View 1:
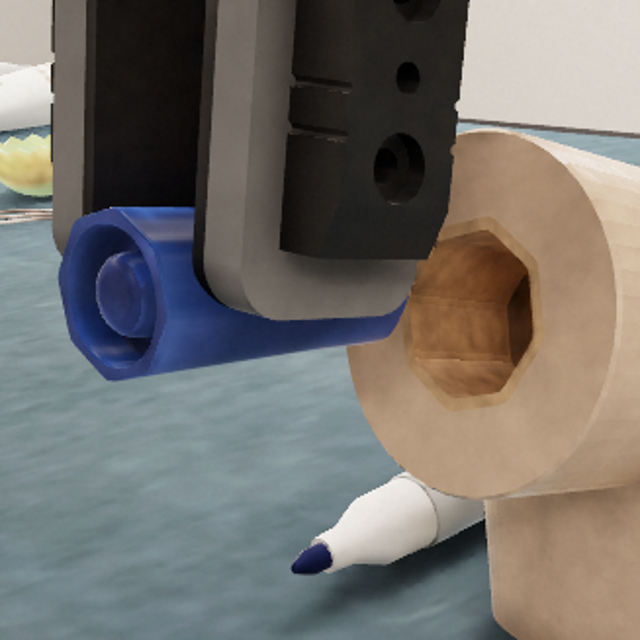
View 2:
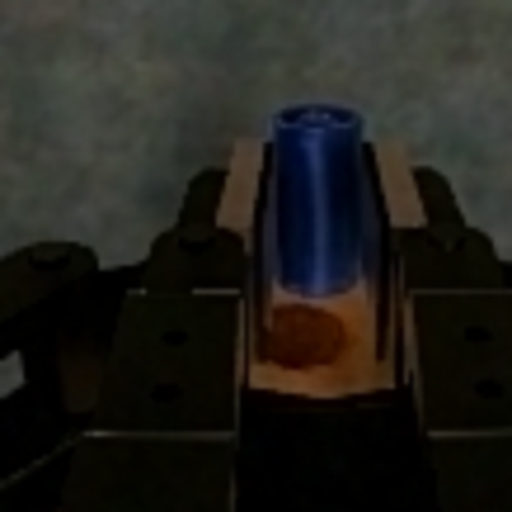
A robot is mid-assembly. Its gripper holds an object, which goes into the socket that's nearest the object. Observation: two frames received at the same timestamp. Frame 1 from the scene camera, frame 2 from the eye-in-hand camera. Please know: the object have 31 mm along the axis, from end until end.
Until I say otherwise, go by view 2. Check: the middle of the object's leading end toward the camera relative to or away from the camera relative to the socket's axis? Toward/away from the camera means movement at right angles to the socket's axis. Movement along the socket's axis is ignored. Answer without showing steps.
Toward
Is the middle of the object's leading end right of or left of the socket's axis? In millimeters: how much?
3.3 mm right
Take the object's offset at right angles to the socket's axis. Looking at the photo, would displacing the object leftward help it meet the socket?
Yes
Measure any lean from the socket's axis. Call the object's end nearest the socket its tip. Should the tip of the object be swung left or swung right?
It should be swung left.
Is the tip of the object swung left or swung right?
It's swung right.
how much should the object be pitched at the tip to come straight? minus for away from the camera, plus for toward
-8°
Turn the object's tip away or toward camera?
away
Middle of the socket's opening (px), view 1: (469, 315)
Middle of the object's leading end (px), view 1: (360, 277)
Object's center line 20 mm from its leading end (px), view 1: (211, 288)
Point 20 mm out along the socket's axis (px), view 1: (341, 303)
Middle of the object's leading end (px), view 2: (317, 280)
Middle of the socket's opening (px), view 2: (296, 335)
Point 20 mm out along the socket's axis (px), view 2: (302, 248)
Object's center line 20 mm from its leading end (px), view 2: (317, 177)
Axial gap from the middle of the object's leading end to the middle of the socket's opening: 15.1 mm
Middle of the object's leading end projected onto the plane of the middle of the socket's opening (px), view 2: (313, 344)
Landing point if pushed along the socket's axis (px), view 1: (454, 288)
